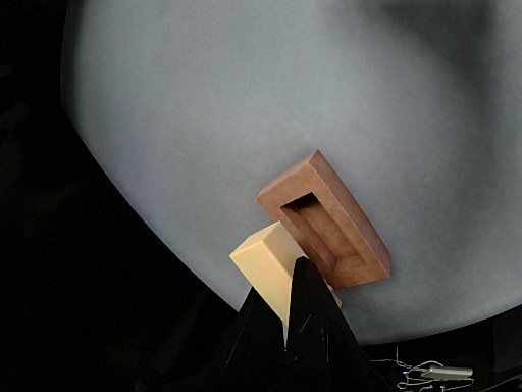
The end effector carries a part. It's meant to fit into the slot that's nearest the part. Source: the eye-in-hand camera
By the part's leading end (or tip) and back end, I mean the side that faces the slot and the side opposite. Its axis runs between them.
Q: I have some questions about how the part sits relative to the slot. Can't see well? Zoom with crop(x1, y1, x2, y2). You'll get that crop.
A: crop(240, 160, 420, 340)
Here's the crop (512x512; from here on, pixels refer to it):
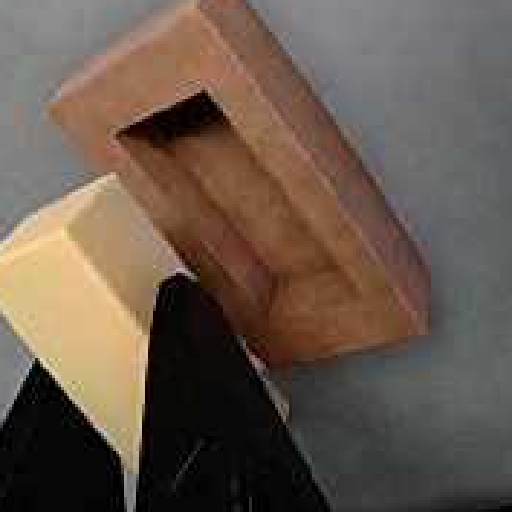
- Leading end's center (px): (163, 315)
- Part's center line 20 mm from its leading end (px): (125, 383)
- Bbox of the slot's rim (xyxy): [115, 95, 363, 318]
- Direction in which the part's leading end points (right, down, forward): [0.43, -0.31, 0.85]
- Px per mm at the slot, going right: 4.5
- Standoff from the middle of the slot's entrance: 29.6 mm
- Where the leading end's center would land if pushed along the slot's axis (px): (212, 214)
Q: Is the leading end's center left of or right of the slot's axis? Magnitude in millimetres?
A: Left, 7.2 mm
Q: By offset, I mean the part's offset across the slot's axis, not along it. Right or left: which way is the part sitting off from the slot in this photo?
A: left
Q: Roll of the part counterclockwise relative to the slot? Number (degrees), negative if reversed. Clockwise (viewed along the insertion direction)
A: 1.3
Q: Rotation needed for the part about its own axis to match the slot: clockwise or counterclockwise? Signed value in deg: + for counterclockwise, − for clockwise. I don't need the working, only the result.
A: -1.3
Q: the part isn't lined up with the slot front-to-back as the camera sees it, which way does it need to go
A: forward, toward the camera
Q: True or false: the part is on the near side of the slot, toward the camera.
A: False
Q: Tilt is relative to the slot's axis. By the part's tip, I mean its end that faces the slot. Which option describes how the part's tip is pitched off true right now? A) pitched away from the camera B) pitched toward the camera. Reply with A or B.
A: A
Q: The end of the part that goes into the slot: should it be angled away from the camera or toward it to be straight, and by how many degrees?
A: Toward the camera, 13.9°
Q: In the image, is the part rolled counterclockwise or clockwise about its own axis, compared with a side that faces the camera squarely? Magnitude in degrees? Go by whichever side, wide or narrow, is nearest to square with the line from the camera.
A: Clockwise, 32.2°
